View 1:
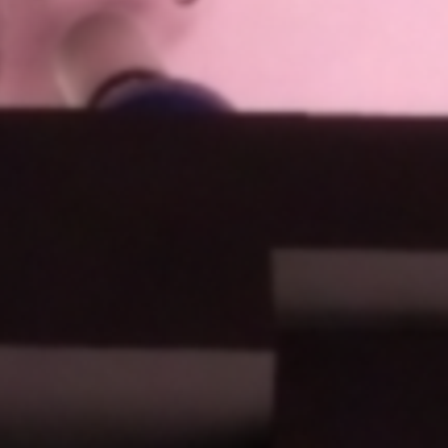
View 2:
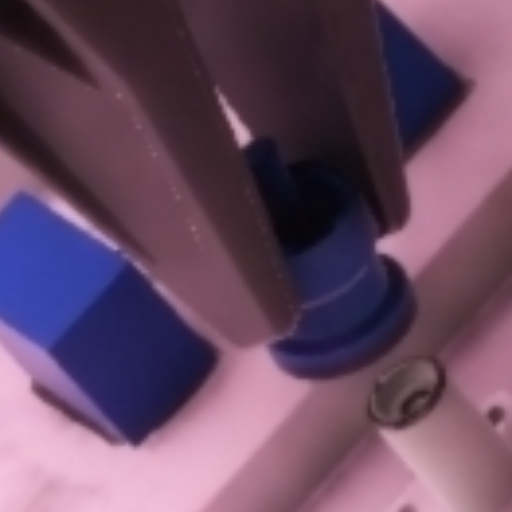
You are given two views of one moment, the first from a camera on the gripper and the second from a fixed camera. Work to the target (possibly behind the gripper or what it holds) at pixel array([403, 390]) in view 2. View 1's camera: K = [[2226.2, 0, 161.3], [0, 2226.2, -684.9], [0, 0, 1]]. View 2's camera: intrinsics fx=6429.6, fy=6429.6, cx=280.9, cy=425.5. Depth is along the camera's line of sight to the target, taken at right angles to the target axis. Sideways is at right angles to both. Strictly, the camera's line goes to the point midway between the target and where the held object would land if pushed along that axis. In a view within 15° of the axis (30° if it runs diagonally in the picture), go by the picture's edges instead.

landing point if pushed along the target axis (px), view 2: x=400, y=391
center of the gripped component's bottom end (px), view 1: x=165, y=176
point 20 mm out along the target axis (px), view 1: x=191, y=229
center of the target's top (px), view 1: x=137, y=125

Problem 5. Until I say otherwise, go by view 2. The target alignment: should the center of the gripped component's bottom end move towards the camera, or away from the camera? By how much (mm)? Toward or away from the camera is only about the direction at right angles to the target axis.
0.2 mm towards

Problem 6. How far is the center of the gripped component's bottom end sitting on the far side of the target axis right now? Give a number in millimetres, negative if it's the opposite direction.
0.2
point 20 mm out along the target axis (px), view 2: x=289, y=258
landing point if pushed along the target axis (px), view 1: x=140, y=128
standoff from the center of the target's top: 9.7 mm
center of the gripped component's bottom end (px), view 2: x=345, y=328
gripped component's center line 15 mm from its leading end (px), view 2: x=285, y=207

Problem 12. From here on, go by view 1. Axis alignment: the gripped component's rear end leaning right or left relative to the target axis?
left
